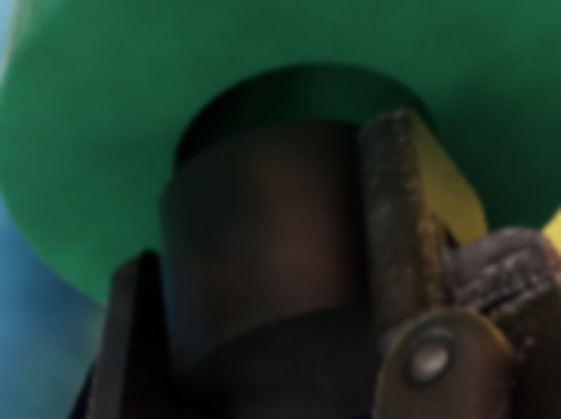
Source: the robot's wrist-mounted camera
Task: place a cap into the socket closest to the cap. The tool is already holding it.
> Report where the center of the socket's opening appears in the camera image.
(307, 165)
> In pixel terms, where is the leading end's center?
(286, 203)
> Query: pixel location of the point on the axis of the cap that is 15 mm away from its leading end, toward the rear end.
(306, 294)
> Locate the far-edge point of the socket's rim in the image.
(319, 249)
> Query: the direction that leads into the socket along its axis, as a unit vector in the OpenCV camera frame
[-0.12, -0.74, 0.66]
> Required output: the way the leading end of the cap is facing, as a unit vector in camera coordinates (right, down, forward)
[-0.19, -0.81, 0.56]
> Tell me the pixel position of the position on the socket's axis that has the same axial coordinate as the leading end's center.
(311, 185)
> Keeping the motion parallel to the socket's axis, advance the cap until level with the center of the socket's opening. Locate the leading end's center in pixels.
(283, 184)
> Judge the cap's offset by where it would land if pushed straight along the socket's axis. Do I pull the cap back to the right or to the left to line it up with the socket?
right
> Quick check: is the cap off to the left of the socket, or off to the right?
It's off to the left.
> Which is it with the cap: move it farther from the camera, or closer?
Move it closer to the camera, 3.0 mm.
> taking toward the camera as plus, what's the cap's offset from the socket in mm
-3.0 mm
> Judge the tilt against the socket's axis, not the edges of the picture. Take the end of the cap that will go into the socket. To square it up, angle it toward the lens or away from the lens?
Away from the lens
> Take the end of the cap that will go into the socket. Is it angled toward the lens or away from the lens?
Toward the lens
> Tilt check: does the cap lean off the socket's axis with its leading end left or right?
Left
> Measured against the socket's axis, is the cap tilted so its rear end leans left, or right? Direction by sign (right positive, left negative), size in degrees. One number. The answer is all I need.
+3
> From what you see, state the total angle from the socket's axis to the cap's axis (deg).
8
